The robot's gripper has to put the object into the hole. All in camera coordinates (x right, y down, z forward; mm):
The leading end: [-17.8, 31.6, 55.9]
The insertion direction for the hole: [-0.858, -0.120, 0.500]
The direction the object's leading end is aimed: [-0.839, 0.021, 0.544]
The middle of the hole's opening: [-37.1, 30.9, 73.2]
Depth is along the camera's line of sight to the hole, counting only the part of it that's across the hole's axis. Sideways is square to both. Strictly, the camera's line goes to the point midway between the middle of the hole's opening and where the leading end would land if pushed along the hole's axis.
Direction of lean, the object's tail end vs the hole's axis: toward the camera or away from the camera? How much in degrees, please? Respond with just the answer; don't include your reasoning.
Toward, 7°
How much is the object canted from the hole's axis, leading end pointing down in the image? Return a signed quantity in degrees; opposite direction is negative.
4
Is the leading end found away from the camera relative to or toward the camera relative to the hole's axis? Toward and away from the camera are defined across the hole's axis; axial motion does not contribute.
Toward
